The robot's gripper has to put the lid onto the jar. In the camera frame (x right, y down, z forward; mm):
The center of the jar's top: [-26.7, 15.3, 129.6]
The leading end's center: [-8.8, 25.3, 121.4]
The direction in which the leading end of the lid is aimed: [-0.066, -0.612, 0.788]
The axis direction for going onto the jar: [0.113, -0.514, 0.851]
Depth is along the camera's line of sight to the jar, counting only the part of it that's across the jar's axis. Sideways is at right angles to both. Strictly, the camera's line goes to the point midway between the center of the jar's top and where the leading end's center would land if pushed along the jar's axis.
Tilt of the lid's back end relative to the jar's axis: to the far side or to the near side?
far side
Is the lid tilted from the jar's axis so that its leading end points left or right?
left
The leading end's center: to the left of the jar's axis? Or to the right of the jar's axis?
right
